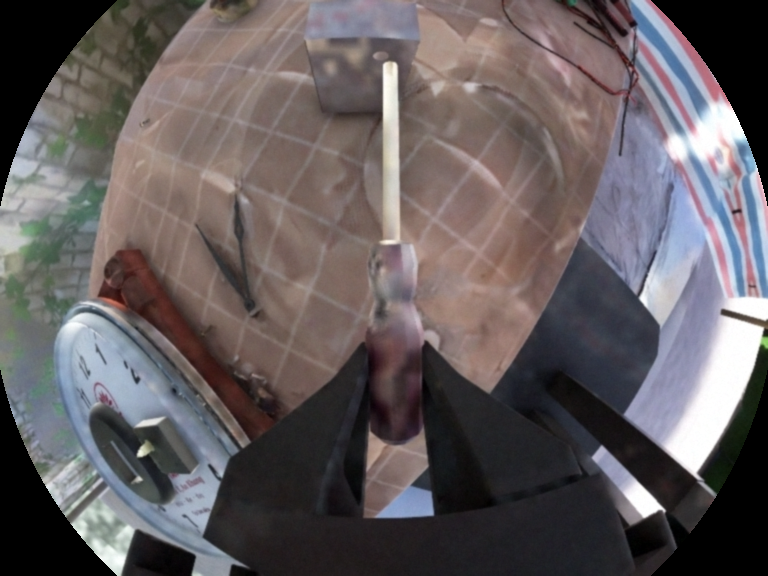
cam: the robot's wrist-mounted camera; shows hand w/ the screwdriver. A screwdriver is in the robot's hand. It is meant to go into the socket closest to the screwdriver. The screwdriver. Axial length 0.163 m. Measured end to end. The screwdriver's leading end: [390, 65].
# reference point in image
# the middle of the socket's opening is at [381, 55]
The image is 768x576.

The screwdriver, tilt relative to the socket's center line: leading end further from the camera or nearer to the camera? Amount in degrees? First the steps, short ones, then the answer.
If it were straight, the screwdriver would be seen about 51° from end-on
It's seen about 49° from end-on
Its back end leans 51 - 49 = 2° nearer to the camera, so its leading end points further from the camera
Answer: 2° further
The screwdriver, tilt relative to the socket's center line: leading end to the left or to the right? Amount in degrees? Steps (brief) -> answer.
Leading end at [390, 65]
50 mm back along its center line: [395, 163]
If it were straight, that would be at [393, 164]
The difference has a component of 2.1 px to the right
At about 2.6 px/mm, that's 2.1 / 2.6 = 0.8 mm
Its back end leans asin(0.8 / 50) = 1° that way, so its leading end points to the left
Answer: 1° left
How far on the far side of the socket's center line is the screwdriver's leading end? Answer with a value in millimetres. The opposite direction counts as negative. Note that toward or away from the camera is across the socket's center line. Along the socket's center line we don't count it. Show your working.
Leading end at [390, 65], socket at [381, 55]
Gap along the axis ≈ 9.7 mm
Pushed straight in, it lands at [389, 50]
Its miss has a component of 4.9 px nearer to the camera
Scale that way ≈ 1.28 px/mm
Offset = 4.9 / 1.28 = 3.8 mm
Answer: -3.8
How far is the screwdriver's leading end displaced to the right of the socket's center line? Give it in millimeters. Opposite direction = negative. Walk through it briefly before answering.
Leading end at [390, 65], socket at [381, 55]
Gap along the axis ≈ 9.7 mm
Pushed straight in, it lands at [389, 50]
Its miss has a component of 8.6 px to the right
Scale that way ≈ 2.19 px/mm
Offset = 8.6 / 2.19 = 3.9 mm
Answer: +3.9
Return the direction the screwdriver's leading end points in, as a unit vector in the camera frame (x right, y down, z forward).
[-0.03, -0.99, -0.11]
